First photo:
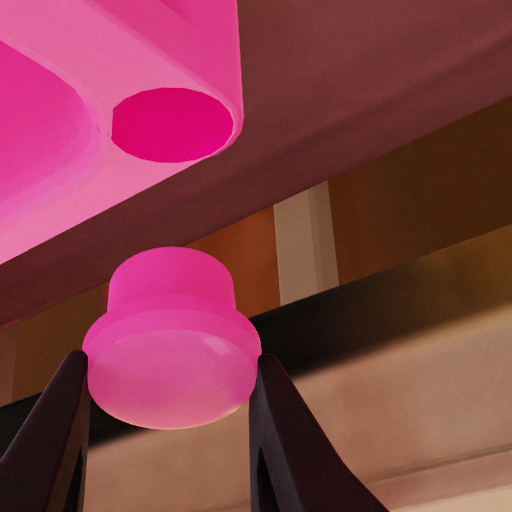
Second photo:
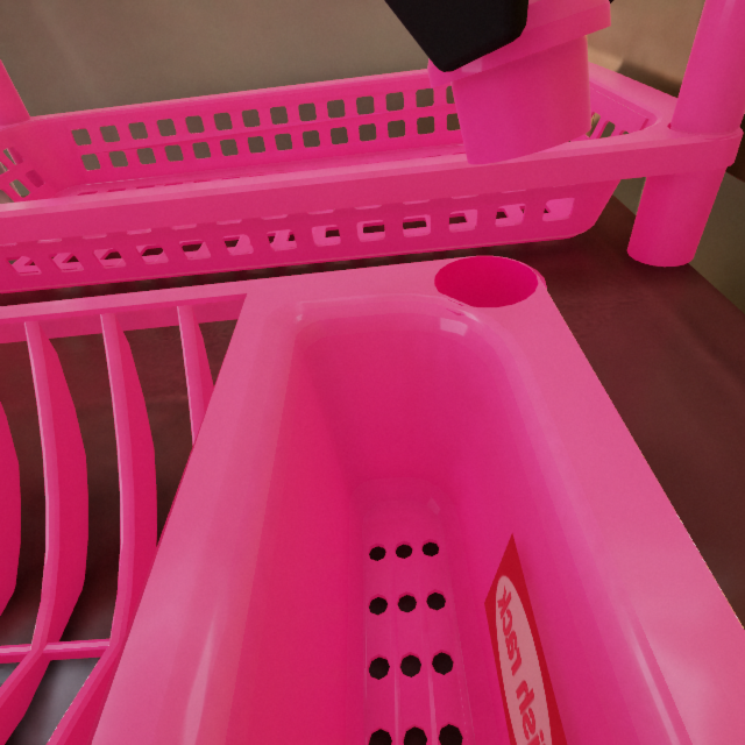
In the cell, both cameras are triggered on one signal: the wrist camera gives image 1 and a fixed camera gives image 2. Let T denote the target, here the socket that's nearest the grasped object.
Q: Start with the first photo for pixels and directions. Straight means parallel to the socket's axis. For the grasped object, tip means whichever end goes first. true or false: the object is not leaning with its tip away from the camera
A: false
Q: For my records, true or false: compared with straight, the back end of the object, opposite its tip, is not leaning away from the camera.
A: True
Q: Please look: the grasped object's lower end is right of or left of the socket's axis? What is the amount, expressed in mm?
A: 0.2 mm right
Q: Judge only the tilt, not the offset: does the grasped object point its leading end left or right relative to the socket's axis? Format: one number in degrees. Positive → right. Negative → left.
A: -0.2
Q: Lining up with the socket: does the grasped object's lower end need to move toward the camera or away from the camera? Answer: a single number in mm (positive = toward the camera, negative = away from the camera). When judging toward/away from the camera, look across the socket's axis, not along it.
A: 7.1
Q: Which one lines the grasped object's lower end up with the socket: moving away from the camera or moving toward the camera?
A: toward
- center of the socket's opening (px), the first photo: (170, 126)
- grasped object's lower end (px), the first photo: (171, 290)
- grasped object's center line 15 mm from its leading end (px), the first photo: (172, 357)
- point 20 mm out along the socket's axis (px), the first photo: (170, 217)
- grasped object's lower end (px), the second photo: (526, 144)
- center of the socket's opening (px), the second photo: (484, 280)
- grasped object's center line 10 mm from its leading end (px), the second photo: (518, 84)
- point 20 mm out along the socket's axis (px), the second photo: (489, 196)
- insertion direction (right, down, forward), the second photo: [0.10, 0.76, 0.65]
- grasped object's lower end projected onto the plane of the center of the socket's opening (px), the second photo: (512, 288)
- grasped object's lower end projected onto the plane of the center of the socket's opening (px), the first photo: (171, 148)
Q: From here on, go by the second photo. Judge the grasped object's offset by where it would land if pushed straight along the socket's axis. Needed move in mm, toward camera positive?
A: -3.2 mm
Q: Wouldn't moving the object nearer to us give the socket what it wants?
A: No
